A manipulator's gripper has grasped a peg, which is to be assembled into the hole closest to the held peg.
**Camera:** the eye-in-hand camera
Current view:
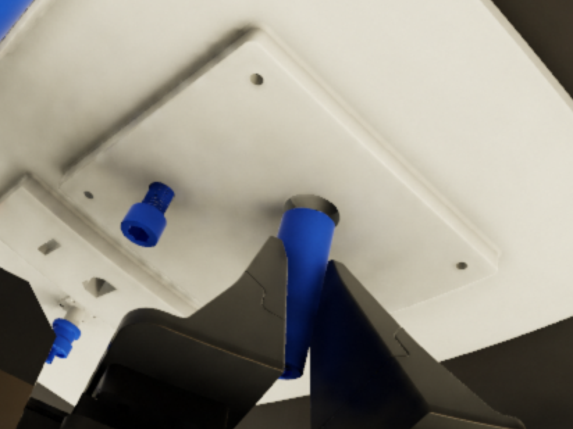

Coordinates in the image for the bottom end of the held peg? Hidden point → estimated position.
(308, 221)
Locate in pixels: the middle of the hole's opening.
(311, 214)
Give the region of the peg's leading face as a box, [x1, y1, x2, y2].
[282, 206, 335, 235]
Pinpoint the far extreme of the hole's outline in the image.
(306, 230)
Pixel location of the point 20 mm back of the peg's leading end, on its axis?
(294, 278)
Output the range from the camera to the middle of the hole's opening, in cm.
19.9 cm
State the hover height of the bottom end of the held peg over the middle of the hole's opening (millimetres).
3.1
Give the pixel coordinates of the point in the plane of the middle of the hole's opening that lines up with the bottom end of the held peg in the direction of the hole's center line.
(310, 214)
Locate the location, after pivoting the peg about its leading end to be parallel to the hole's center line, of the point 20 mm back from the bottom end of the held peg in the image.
(292, 273)
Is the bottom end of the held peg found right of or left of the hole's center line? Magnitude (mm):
0.1 mm left
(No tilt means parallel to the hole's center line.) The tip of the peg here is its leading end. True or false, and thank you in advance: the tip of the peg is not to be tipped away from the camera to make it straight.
False
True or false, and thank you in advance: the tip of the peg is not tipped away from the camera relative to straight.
True
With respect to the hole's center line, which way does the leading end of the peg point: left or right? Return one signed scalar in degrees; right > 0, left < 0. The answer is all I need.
-3
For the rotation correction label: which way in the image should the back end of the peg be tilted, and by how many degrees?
Left, 3°
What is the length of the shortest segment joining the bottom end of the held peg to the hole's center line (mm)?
0.3
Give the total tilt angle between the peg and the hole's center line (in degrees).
9
